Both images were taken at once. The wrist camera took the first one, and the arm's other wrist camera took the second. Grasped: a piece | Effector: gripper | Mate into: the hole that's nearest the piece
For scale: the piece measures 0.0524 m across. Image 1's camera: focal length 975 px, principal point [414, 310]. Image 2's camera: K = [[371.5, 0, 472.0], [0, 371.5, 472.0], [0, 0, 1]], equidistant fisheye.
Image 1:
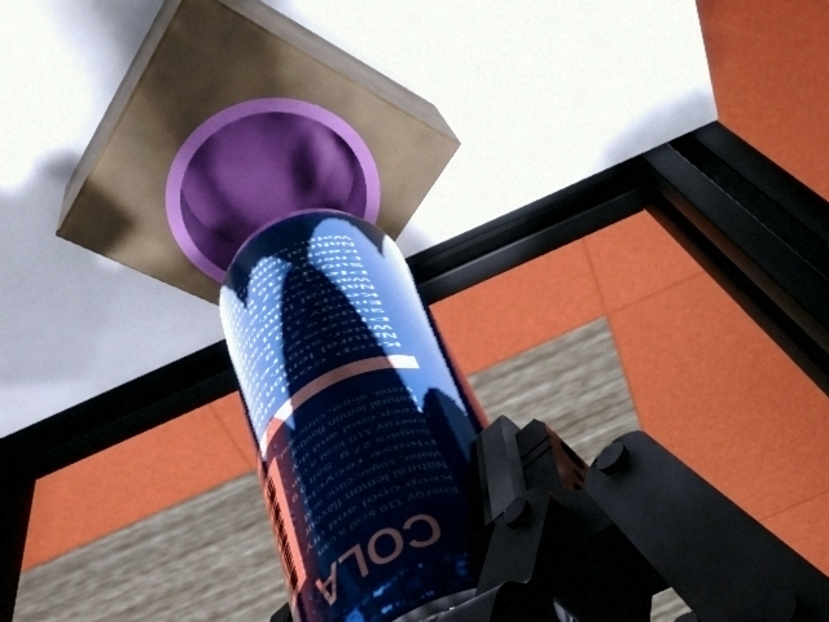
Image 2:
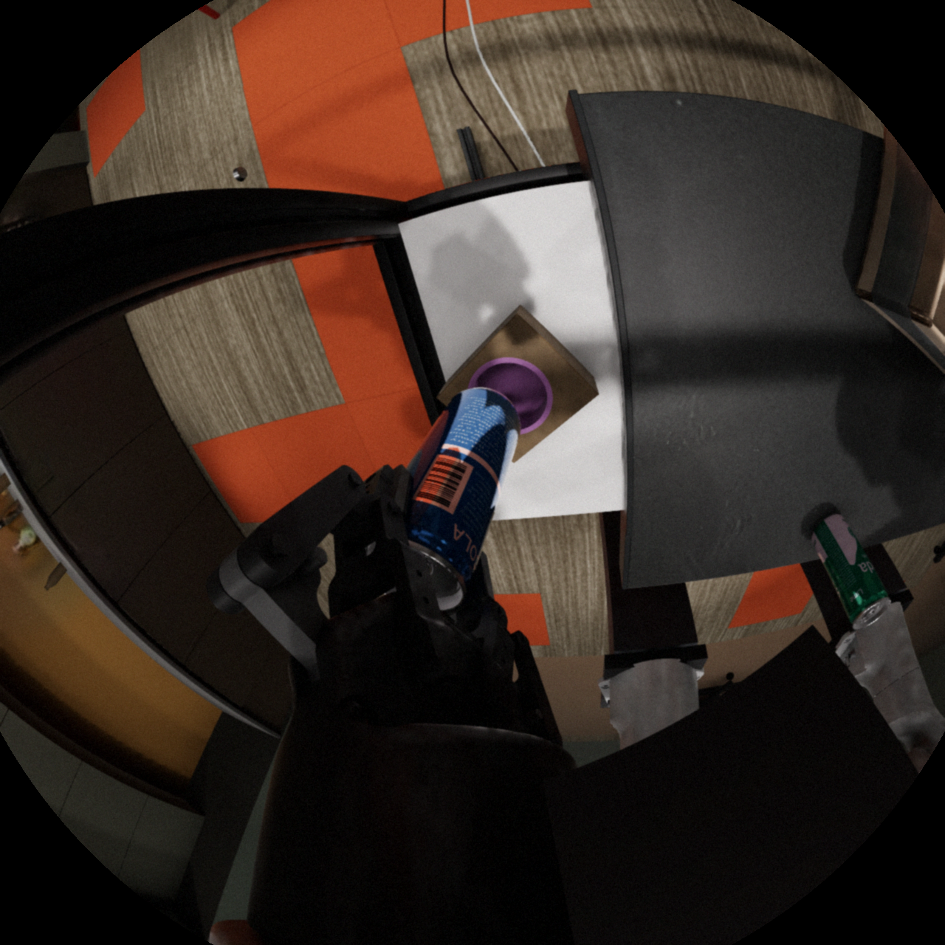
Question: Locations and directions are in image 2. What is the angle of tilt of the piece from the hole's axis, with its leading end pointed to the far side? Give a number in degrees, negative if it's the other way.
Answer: -5
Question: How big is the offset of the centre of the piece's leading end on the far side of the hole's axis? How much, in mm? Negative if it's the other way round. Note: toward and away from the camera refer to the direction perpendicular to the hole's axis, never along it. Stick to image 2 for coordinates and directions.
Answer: +8
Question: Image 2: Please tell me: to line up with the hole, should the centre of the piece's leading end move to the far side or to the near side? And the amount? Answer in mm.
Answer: 8 mm to the near side
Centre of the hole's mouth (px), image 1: [275, 201]
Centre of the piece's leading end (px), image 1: [309, 278]
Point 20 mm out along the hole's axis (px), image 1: [282, 231]
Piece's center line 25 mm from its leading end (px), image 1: [328, 331]
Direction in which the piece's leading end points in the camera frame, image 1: [-0.29, -0.57, 0.77]
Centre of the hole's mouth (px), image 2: [509, 398]
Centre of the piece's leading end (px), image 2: [485, 417]
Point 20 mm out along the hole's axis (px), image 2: [506, 410]
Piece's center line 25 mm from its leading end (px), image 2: [475, 437]
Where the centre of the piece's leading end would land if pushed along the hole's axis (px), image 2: [490, 402]
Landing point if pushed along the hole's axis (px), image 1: [299, 240]
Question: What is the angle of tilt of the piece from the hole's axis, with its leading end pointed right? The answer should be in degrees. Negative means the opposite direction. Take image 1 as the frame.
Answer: -4
